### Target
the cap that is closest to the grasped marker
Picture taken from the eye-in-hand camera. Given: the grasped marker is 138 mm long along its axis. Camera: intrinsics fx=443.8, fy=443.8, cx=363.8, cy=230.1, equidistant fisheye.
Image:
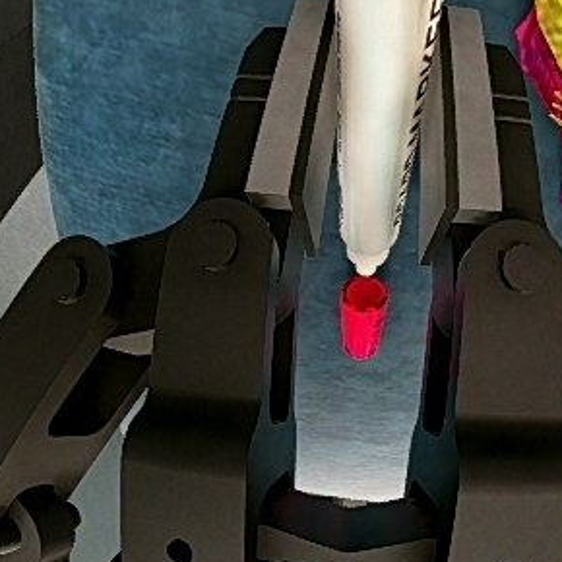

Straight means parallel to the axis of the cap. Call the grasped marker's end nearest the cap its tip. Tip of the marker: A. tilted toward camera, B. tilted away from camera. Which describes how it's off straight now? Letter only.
B

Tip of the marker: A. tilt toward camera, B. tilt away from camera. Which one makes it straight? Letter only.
A

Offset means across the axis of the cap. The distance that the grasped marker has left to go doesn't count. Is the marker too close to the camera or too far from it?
Too close

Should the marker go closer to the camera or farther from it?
Farther
